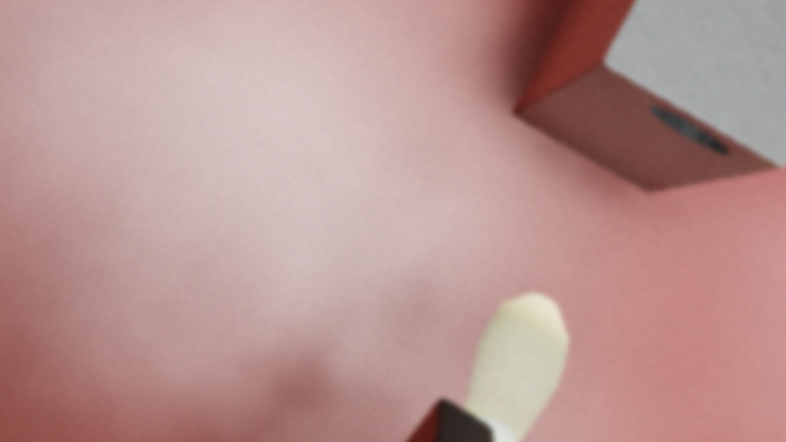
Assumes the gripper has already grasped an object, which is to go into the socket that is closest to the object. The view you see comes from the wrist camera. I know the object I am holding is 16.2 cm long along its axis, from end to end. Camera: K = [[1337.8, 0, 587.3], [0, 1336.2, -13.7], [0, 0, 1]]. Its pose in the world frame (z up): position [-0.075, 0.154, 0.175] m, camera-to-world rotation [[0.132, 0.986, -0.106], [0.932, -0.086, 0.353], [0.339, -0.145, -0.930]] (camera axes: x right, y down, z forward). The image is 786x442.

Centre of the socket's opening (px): [690, 130]
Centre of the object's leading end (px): [544, 301]
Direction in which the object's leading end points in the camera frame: [0.33, -0.71, 0.62]
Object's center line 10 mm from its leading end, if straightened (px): [506, 375]
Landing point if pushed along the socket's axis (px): [639, 114]
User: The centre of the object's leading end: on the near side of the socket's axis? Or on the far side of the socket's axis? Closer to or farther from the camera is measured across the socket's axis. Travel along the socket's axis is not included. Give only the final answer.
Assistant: Far side
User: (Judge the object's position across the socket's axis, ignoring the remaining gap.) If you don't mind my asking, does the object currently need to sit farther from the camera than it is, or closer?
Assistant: closer
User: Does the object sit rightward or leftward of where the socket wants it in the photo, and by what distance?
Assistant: Leftward, 6.8 mm
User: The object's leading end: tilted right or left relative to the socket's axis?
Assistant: Left
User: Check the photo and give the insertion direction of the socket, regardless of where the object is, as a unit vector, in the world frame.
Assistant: [-0.80, 0.60, 0.00]
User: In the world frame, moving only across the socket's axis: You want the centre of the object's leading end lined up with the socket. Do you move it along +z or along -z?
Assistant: +z
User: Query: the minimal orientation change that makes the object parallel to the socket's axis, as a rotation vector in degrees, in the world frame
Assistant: [13, 17, 2]
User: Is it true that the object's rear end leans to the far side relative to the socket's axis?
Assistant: No
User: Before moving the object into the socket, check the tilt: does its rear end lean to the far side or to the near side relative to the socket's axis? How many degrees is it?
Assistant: 21° to the near side
